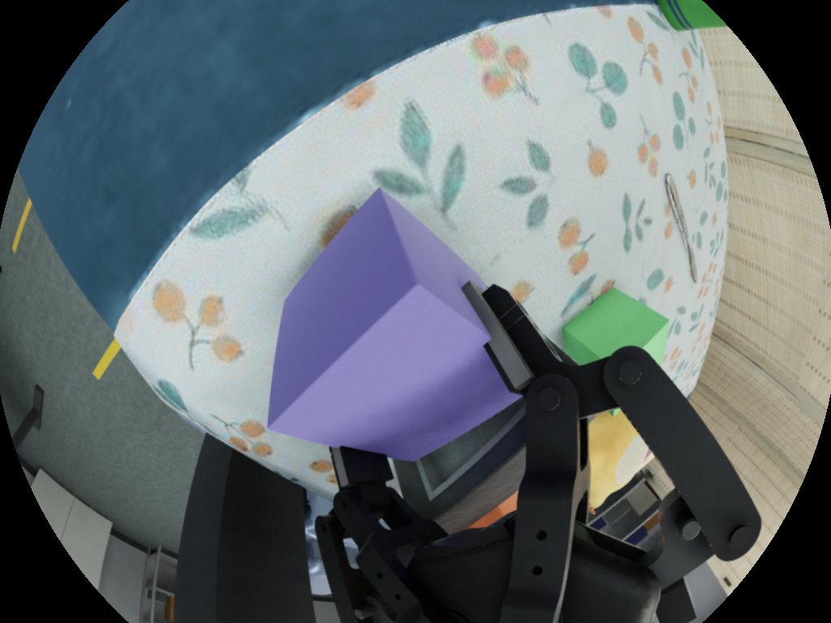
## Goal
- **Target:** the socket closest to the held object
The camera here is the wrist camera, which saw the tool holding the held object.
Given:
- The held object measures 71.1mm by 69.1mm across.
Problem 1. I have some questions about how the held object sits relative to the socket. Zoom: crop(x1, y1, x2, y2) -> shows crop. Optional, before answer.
crop(240, 180, 630, 570)
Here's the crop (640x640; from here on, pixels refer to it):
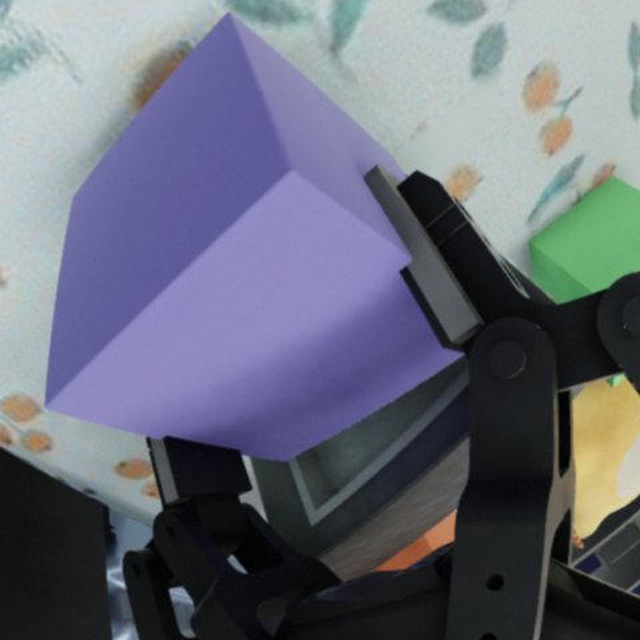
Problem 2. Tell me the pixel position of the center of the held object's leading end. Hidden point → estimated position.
(344, 303)
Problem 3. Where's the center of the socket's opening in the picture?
(350, 350)
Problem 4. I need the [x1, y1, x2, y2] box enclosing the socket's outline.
[260, 208, 496, 511]
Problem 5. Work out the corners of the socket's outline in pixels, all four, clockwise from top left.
(376, 208), (496, 335), (315, 511), (260, 356)
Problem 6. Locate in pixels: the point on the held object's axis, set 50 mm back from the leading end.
(210, 232)
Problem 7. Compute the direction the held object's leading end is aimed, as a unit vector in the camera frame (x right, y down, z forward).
[0.68, 0.44, 0.59]
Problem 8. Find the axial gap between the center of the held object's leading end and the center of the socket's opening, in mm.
10.6 mm
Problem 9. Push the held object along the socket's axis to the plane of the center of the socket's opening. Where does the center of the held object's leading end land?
(369, 315)
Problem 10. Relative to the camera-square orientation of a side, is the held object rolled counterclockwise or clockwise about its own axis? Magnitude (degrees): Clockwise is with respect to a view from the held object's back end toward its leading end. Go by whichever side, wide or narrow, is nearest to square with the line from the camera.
Clockwise, 33°
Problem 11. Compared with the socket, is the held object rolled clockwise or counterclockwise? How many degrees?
Clockwise, 12°
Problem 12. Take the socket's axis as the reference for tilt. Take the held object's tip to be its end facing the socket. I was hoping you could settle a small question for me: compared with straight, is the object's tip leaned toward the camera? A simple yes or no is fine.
No
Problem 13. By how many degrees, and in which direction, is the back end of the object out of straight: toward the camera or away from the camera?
9°, toward the camera
